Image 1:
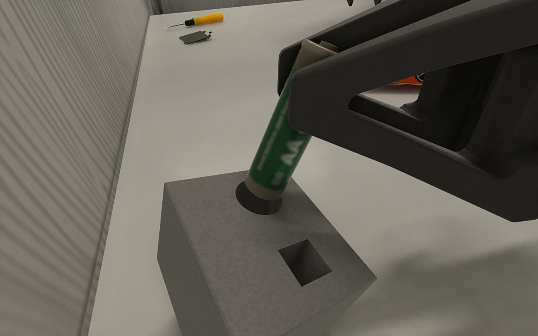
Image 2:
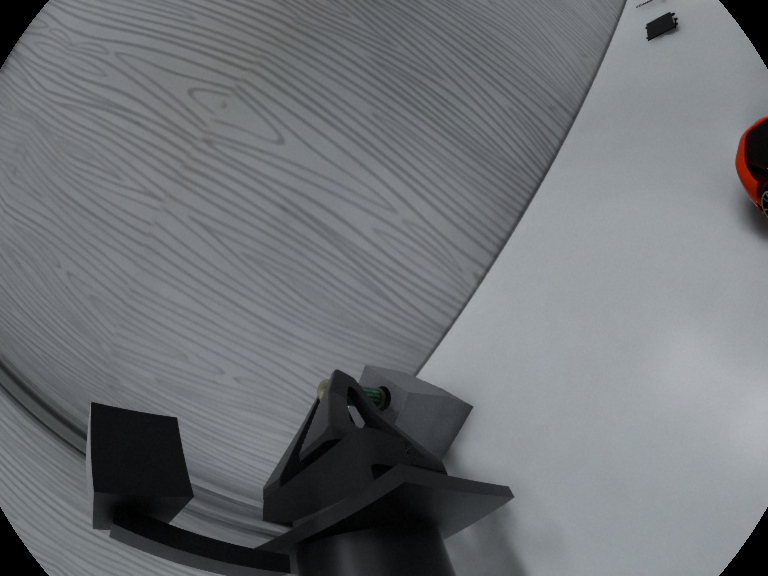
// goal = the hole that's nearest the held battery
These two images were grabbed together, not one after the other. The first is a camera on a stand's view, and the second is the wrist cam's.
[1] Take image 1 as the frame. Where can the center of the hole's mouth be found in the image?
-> (259, 196)
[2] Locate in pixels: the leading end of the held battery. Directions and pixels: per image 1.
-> (262, 188)
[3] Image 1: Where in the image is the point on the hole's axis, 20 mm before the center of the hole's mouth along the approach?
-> (276, 152)
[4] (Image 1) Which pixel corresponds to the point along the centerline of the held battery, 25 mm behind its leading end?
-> (291, 126)
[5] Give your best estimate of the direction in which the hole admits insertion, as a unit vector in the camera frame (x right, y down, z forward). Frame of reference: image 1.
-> [-0.29, 0.76, 0.58]
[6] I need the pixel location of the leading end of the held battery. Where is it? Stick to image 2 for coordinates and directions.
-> (377, 398)
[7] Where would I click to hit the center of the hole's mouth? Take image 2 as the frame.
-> (381, 398)
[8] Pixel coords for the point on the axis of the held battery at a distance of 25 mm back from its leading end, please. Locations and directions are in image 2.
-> (353, 395)
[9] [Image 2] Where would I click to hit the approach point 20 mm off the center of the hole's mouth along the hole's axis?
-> (359, 396)
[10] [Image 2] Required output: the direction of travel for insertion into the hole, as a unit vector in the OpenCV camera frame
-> [0.71, 0.32, 0.63]
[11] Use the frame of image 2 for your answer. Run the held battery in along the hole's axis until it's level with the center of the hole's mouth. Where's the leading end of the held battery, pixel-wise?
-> (381, 398)
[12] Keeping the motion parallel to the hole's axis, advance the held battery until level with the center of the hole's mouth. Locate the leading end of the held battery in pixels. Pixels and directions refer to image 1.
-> (259, 196)
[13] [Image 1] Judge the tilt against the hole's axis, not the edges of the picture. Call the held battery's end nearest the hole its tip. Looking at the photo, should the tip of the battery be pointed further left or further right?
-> It should be pointed further right.
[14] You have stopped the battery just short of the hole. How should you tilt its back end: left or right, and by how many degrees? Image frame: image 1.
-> Left, 3°
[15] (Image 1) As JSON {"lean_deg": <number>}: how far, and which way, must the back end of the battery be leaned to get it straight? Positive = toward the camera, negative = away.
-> {"lean_deg": 9}
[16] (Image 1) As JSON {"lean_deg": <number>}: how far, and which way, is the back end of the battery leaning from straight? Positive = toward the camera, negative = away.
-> {"lean_deg": -9}
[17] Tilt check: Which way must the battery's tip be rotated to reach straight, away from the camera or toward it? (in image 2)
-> The tip must be rotated 9° toward the camera.
